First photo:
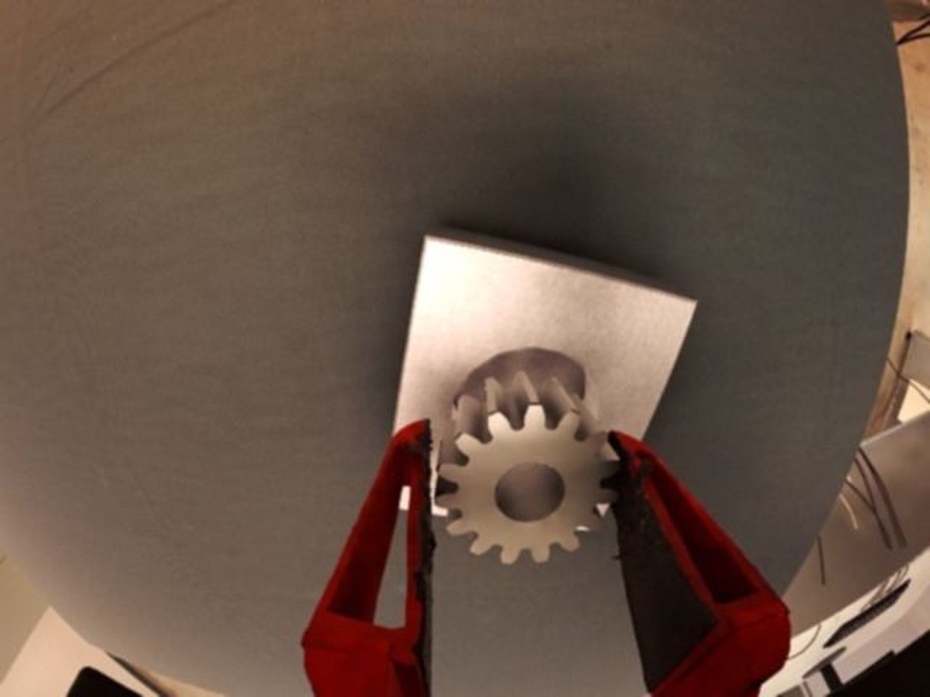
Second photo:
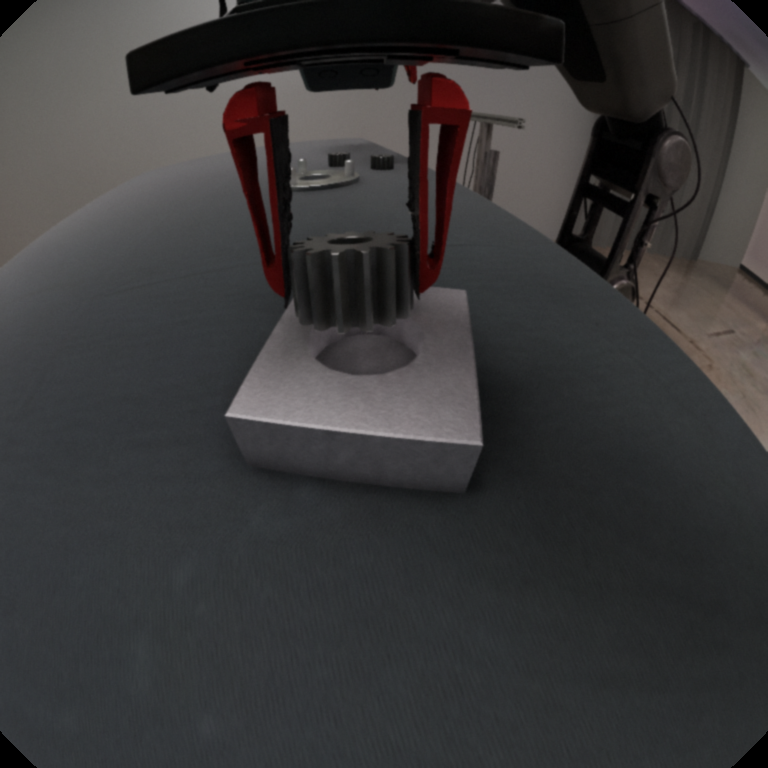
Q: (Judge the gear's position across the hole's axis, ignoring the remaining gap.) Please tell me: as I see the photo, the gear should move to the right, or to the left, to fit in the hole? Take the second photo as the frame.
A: To the right
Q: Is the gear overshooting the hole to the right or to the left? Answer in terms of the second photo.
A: left
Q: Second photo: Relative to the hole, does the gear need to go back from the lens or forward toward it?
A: Back from the lens, 1 mm.
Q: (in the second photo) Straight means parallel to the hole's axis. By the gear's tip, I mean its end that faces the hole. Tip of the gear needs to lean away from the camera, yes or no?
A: Yes
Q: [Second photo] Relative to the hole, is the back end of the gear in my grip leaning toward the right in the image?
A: No
